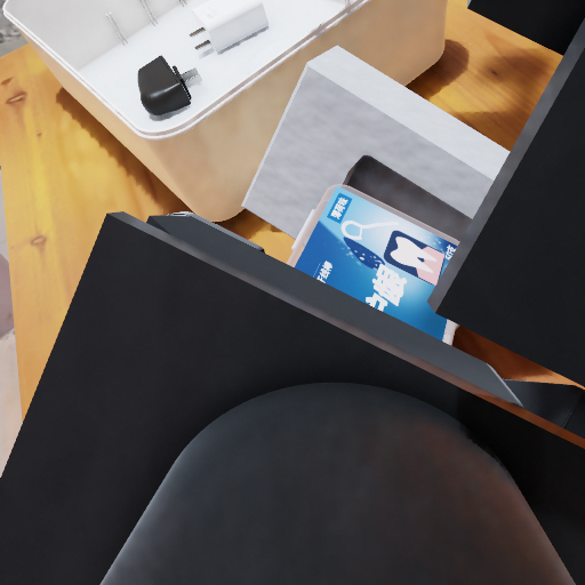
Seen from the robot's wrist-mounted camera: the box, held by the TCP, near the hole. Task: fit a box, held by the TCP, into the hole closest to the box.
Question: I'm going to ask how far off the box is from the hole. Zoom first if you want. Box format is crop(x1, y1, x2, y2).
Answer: crop(235, 20, 585, 370)
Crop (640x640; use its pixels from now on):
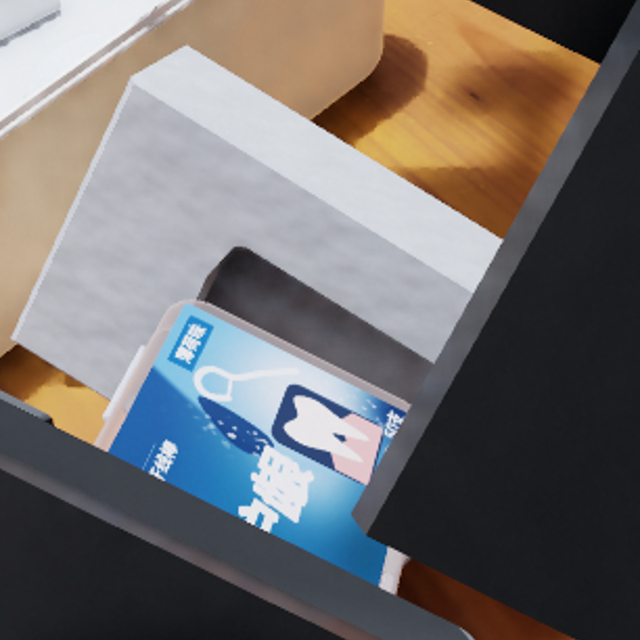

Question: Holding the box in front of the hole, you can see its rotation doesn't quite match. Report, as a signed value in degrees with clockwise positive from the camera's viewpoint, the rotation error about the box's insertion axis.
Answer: -3 degrees

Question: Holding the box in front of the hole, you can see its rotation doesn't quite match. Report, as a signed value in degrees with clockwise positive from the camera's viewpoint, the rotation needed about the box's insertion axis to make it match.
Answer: +3 degrees

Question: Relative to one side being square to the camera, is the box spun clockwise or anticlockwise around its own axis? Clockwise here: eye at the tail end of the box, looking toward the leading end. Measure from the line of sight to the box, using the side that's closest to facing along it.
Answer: clockwise

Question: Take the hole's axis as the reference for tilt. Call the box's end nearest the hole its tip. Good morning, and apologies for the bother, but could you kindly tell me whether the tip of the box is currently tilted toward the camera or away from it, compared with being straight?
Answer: Toward

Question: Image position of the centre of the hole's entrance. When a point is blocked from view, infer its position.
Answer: (313, 372)

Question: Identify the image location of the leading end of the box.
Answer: (277, 393)

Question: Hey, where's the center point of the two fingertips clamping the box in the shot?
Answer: (194, 614)

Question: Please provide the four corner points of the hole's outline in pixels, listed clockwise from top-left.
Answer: (231, 237), (479, 391), (389, 496), (162, 355)

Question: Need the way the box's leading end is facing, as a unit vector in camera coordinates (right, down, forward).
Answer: [0.34, -0.71, 0.62]

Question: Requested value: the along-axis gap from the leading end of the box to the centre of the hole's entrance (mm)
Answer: 15

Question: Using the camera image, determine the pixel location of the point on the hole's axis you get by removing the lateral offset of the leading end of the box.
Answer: (301, 402)

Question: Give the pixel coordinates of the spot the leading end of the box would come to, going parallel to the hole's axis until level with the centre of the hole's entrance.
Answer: (291, 364)
